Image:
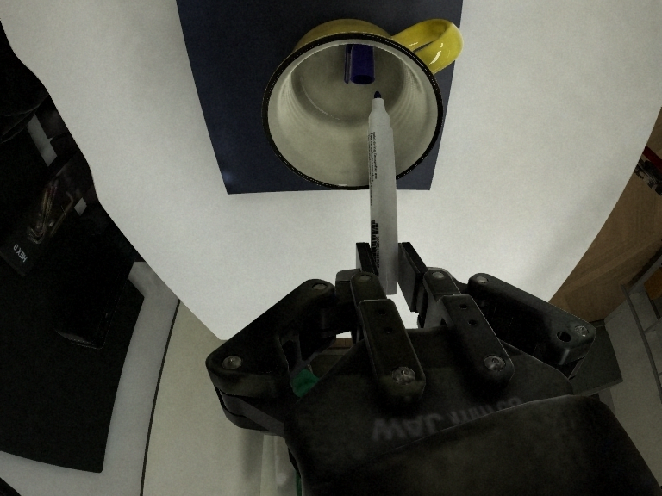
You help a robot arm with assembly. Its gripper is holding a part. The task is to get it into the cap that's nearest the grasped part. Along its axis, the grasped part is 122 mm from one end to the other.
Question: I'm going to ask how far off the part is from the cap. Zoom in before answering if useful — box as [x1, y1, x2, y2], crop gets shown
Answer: [330, 50, 430, 150]
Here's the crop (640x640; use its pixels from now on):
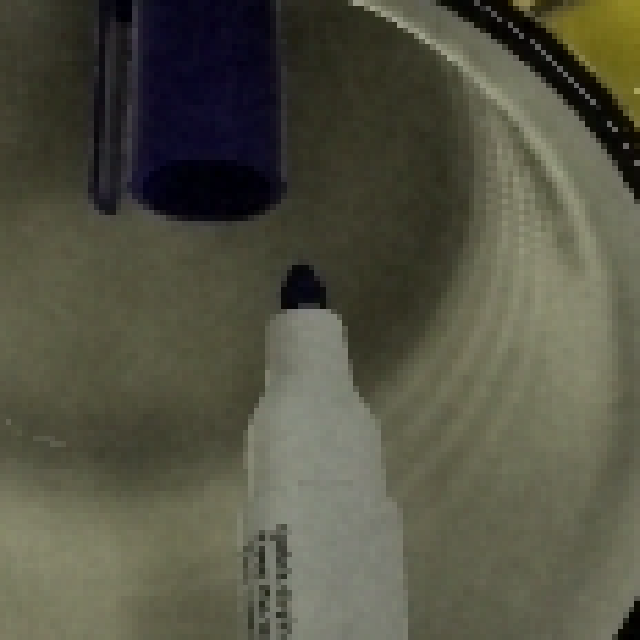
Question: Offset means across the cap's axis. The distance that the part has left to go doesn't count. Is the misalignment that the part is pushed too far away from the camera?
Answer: No
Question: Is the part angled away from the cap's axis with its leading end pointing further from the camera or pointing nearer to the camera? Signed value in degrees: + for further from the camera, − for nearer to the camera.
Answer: 7
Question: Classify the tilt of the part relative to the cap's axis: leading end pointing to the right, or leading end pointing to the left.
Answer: Left
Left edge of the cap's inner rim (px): [140, 189]
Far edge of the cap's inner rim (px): [208, 219]
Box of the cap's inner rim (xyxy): [141, 158, 273, 219]
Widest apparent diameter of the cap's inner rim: 132 px
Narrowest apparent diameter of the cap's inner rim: 60 px
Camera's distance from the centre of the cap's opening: 20.6 cm
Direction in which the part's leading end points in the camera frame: [0.00, -1.00, 0.09]
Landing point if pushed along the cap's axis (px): [299, 177]
